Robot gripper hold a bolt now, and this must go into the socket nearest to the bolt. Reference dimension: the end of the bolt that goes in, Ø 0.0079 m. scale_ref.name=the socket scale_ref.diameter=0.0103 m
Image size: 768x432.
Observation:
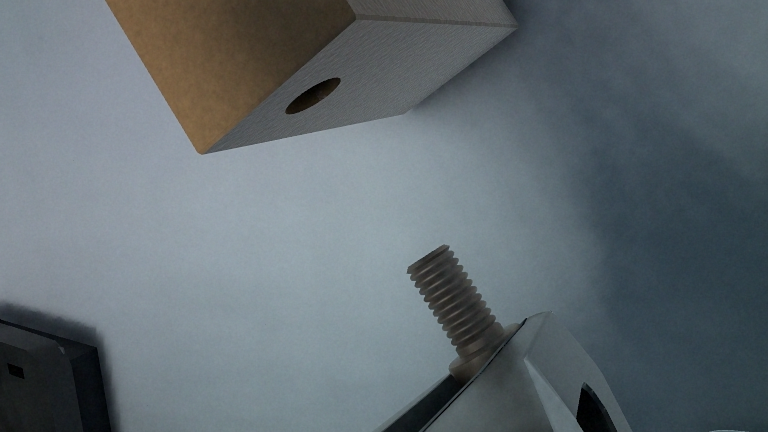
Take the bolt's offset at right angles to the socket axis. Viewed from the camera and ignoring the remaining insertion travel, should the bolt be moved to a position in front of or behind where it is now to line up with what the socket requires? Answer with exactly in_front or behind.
behind
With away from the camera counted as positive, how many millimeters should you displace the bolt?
2.5 mm
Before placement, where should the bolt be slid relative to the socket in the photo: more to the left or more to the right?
It should be slid more to the left.
